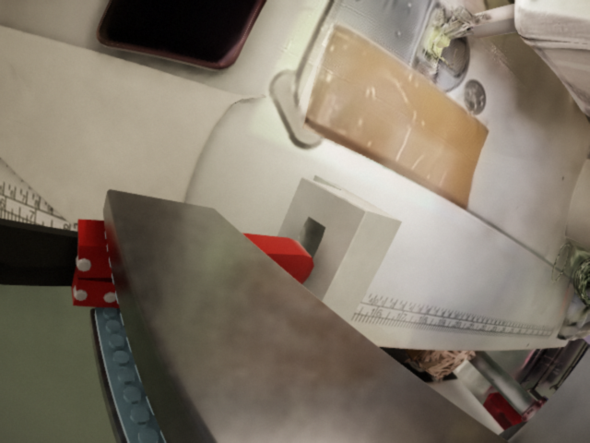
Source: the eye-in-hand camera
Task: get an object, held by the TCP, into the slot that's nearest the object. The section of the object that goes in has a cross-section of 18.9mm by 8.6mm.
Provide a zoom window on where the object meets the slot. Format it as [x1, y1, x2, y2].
[230, 230, 380, 380]
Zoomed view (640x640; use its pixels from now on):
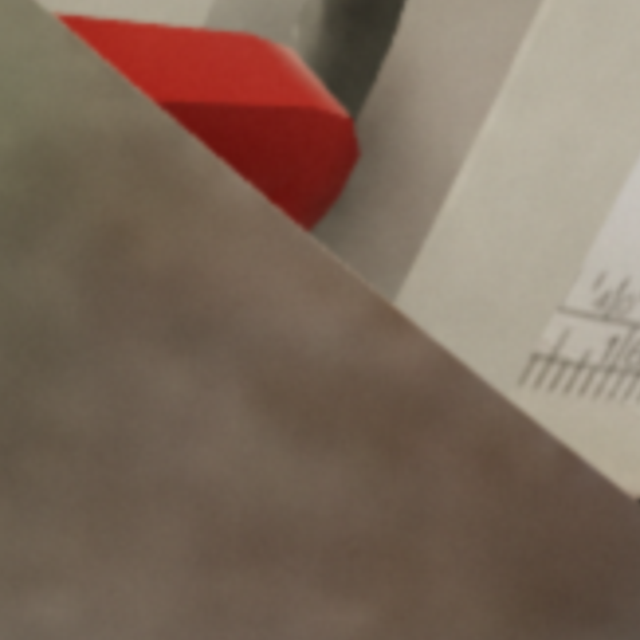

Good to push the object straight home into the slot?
Not yet. Roll the object 12° anticlockwise, as seen from its back end. Move the object 0.69 cm toward the top of the picture. Then guide it straight in.
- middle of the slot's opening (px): (321, 80)
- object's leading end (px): (305, 169)
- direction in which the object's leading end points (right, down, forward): [0.67, 0.11, 0.73]
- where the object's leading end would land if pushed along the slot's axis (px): (316, 169)
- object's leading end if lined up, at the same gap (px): (309, 79)
